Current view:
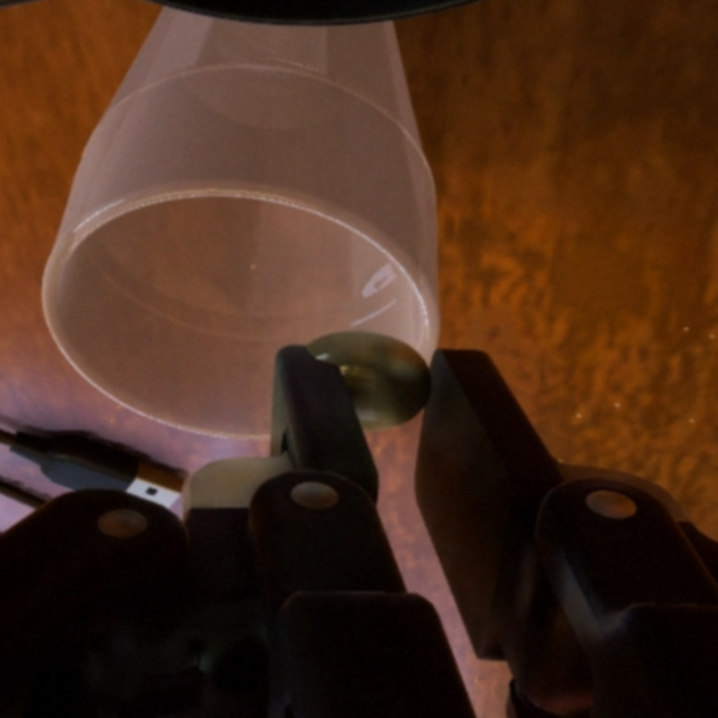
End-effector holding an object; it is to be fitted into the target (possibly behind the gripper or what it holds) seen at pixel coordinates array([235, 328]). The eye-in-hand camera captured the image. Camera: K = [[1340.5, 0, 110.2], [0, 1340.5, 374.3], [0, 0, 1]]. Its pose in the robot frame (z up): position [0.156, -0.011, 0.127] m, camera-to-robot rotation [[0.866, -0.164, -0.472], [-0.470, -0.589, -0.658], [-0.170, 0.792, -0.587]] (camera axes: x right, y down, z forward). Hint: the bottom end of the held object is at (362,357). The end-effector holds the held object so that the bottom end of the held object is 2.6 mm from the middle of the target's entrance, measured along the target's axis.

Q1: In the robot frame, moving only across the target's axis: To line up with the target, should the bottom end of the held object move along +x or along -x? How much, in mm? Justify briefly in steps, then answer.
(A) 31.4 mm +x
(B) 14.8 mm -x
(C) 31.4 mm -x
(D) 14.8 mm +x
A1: Move right ≈ -16.3 mm, along [0.90, -0.44, 0.00]
Move farther from the camera ≈ 0.2 mm, along [-0.44, -0.90, 0.00]
x: -16.3 × 0.9 + 0.2 × -0.44 = -14.8 mm
Answer: B
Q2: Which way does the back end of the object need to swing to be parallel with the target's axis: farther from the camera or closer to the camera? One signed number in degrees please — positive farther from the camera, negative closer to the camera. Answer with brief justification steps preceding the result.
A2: Leading end at (362,357)
10 mm back along its center line: (355,428)
If it were straight, that would be at (358,422)
The difference has a component of 6.1 px farther from the camera
At about 4.79 px/mm, that's 6.1 / 4.79 = 1.3 mm
Its back end leans asin(1.3 / 10) = 7° that way, so its leading end points closer to the camera
Answer: -7
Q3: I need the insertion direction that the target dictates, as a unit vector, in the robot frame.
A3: [0.00, 0.00, -1.00]
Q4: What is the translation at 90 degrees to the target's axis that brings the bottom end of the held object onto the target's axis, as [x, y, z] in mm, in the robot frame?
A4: [-14.7, 6.9, 0.0]
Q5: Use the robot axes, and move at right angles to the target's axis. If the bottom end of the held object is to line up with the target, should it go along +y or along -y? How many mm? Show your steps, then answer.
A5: Move right ≈ -16.3 mm, along [0.90, -0.44, 0.00]
Move farther from the camera ≈ 0.2 mm, along [-0.44, -0.90, 0.00]
y: -16.3 × -0.44 + 0.2 × -0.9 = 7.0 mm
Answer: +y, 7.0 mm
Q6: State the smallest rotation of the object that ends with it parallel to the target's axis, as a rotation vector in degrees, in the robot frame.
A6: [-6, 4, 0]
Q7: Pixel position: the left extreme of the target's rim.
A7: (56,309)
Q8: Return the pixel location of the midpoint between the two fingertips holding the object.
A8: (373,415)
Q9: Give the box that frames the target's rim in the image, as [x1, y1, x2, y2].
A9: [56, 199, 423, 434]
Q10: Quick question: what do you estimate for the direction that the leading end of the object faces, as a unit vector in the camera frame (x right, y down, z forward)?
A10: [0.18, -0.86, 0.48]
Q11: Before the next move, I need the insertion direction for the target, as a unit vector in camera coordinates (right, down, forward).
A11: [0.17, -0.79, 0.59]
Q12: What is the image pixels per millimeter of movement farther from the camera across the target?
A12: 4.9
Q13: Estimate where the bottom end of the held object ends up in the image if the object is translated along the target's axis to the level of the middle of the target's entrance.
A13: (364,341)
